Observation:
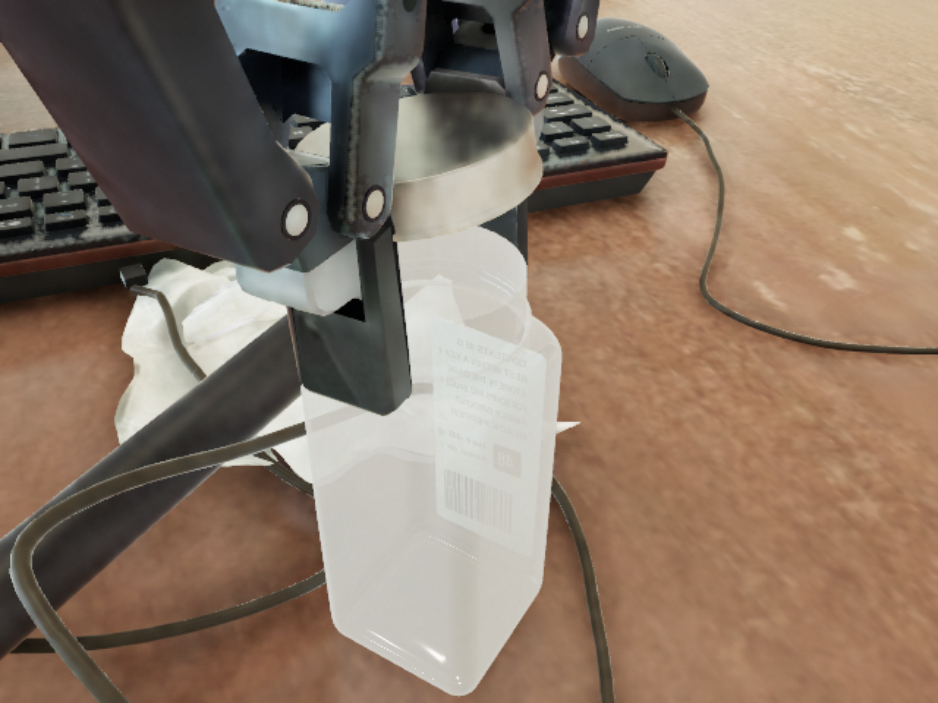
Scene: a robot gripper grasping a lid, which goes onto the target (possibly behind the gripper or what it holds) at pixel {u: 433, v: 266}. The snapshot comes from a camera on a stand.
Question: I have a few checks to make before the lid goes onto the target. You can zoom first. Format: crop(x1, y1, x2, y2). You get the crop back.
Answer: crop(260, 80, 600, 420)
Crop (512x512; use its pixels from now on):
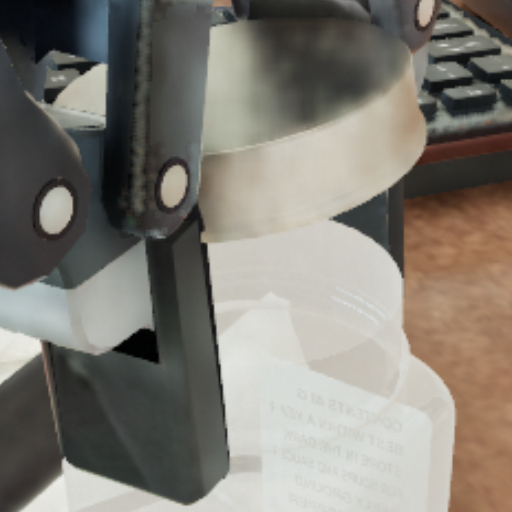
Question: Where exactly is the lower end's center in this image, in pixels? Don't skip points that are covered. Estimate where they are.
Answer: (244, 161)
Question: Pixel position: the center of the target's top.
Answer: (262, 280)
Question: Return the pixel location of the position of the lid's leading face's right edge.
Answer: (427, 131)
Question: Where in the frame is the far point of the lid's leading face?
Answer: (247, 95)
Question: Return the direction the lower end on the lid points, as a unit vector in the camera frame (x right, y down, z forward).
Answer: [0.16, 0.83, 0.54]
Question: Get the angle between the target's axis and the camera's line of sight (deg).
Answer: 58 degrees
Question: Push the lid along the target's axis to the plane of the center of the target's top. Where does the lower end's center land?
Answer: (245, 264)
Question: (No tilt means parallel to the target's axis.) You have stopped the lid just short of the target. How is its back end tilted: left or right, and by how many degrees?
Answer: Left, 10°
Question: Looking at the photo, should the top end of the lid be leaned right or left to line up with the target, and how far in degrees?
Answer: Right, 10°
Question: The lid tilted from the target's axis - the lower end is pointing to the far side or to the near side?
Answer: near side
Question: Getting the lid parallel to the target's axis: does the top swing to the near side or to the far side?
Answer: near side
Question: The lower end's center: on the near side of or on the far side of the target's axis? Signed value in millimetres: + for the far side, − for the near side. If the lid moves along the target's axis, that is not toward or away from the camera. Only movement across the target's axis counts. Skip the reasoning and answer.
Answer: 3.9
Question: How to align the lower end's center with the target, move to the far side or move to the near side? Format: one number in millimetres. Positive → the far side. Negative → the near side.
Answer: -3.9
